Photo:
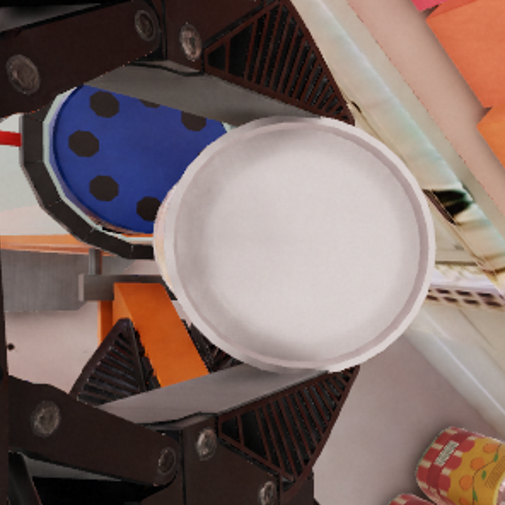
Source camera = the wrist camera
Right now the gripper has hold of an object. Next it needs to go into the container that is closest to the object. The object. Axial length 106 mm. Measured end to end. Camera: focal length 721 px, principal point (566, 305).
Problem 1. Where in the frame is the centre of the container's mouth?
(152, 154)
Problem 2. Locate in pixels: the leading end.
(249, 243)
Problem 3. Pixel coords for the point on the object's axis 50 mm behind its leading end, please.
(272, 244)
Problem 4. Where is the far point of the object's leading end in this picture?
(334, 230)
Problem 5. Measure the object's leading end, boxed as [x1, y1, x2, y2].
[153, 157, 335, 326]
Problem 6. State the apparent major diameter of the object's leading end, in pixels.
184 px
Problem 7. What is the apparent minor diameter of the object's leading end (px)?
168 px
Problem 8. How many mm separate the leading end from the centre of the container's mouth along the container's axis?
31 mm
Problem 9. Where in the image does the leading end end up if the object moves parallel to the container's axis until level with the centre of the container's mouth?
(218, 242)
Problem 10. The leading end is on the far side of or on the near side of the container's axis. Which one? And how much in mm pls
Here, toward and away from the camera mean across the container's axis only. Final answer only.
far side, 16 mm
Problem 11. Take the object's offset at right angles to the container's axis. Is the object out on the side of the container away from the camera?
Yes
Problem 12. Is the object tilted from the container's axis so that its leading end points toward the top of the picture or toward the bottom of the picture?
down
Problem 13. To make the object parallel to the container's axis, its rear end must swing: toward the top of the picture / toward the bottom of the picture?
down
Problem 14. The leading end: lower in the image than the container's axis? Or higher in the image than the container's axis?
lower
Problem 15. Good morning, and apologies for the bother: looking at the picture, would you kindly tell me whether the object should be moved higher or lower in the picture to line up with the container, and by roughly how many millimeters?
Higher, by 35 mm
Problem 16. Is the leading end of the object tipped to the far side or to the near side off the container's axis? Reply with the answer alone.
far side
